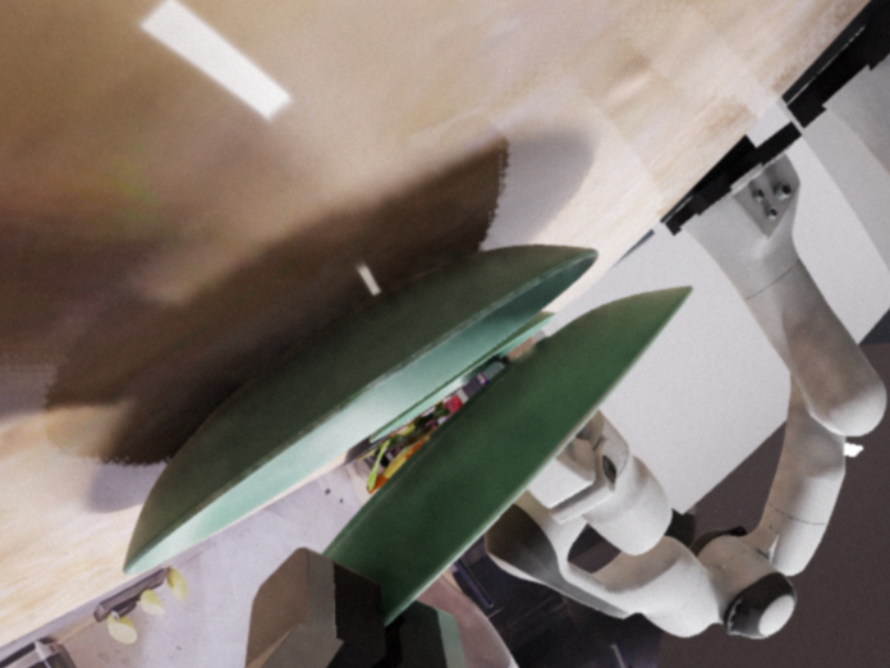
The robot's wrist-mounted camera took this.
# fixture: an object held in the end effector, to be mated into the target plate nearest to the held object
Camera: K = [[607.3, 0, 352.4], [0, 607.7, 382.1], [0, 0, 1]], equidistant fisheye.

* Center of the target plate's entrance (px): (368,423)
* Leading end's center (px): (434,470)
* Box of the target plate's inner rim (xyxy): [132, 257, 591, 571]
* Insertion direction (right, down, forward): [-0.56, -0.82, 0.12]
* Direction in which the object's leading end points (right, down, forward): [-0.68, -0.67, 0.31]
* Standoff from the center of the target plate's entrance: 24 mm
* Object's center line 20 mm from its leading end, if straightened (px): (471,524)
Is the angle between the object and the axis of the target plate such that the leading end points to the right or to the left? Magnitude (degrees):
Left, 11°
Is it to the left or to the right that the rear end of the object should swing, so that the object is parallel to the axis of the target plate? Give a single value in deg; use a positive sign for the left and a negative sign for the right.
11
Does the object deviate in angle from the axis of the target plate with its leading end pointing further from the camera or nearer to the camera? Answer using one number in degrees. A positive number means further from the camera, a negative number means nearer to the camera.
11
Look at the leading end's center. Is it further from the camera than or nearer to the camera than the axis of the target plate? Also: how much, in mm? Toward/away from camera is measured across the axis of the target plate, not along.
Hard to tell from this view: somewhere between 20 mm nearer and 10 mm further. I'd look again from closer, or from another side.
